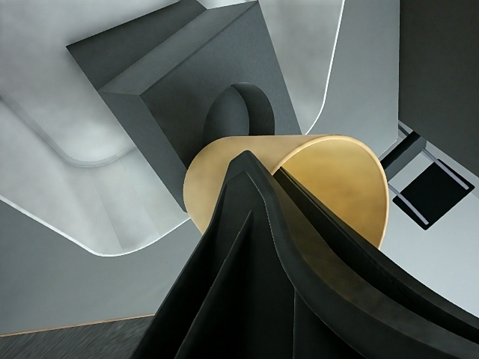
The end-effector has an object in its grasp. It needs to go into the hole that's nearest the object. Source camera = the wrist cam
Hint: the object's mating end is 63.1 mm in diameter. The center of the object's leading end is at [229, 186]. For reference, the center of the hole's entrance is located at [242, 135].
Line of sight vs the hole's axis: 47°
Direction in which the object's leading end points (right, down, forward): [-0.51, -0.22, 0.83]
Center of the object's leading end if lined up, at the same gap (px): [258, 138]
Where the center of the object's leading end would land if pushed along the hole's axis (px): [214, 181]
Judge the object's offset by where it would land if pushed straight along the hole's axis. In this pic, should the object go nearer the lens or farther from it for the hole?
Farther
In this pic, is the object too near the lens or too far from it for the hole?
Too near
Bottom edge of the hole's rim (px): [230, 185]
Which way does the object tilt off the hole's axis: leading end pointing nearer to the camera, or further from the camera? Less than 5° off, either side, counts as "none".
Further
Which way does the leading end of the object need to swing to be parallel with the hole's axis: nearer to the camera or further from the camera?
Nearer
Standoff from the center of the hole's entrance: 13.2 mm
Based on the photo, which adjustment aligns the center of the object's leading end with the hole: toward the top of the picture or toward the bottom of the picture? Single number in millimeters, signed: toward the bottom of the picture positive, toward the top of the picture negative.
-31.1
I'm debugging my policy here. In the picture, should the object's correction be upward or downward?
Upward
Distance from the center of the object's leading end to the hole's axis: 34.3 mm
